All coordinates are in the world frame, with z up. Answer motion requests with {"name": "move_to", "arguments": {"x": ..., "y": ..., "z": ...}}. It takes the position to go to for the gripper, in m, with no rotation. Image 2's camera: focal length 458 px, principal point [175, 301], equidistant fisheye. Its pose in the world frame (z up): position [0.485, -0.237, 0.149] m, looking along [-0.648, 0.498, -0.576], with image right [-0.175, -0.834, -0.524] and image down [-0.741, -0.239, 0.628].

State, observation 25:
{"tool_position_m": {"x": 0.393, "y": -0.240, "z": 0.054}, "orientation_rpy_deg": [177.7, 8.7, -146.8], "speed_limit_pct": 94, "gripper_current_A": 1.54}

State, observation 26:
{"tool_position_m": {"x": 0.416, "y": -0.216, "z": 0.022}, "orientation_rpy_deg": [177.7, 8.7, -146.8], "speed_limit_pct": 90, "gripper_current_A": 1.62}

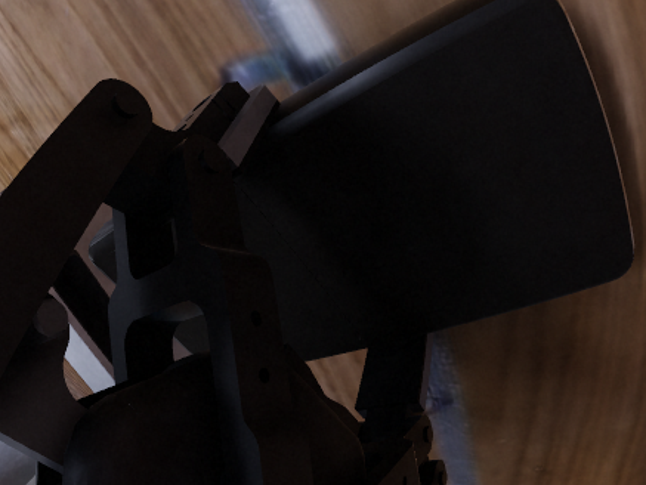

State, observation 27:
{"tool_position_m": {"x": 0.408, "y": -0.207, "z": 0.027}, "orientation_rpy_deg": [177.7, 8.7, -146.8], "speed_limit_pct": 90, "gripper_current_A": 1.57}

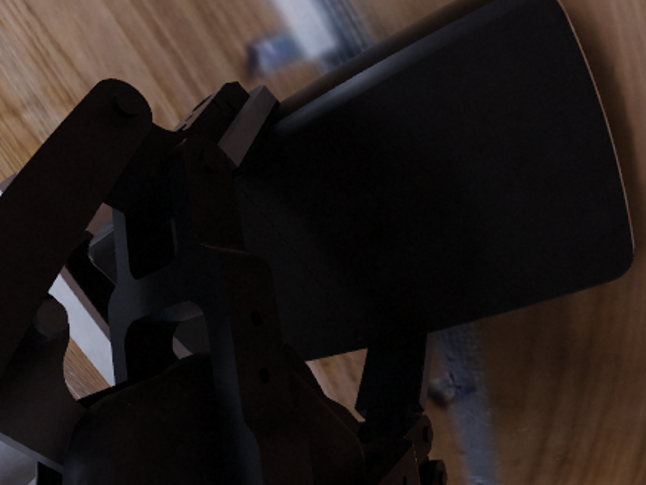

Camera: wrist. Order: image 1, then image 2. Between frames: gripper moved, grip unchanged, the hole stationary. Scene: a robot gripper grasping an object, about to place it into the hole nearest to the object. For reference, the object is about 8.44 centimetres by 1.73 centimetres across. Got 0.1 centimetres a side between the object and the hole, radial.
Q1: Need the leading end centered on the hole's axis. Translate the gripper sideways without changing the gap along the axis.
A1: {"name": "move_to", "arguments": {"x": 0.404, "y": -0.209, "z": 0.029}}

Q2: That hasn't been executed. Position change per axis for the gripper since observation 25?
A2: {"x": 0.015, "y": 0.033, "z": -0.027}
